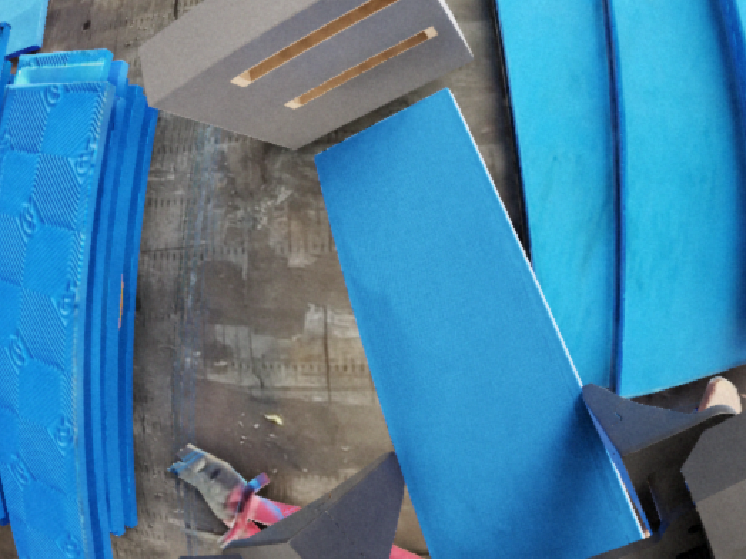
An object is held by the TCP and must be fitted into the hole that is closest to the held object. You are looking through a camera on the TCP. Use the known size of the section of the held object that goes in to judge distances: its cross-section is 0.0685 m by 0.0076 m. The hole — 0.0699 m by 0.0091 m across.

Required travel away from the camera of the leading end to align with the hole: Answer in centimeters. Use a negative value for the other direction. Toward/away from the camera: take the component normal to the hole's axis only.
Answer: 0.20
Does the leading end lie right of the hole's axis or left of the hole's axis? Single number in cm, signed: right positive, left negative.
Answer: 0.04
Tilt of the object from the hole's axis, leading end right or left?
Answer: right
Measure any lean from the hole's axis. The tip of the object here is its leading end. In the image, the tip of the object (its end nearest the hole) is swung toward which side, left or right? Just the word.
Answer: right
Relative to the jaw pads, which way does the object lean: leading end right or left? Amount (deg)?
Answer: 1° right
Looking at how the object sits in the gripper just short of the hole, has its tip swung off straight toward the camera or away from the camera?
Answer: Its tip has swung 10° away from the camera.
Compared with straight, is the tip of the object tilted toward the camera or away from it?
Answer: The tip is tilted 10° away from the camera.
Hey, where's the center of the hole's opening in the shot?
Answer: [359, 69]
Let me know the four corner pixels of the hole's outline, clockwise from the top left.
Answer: [291, 100], [423, 30], [429, 37], [301, 105]
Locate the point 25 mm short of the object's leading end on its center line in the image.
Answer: [398, 173]
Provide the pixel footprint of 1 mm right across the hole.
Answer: 2.2
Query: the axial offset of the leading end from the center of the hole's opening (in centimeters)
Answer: 2.92
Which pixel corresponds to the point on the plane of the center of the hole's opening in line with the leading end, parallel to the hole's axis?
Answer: [359, 67]
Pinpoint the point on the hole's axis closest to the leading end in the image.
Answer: [381, 125]
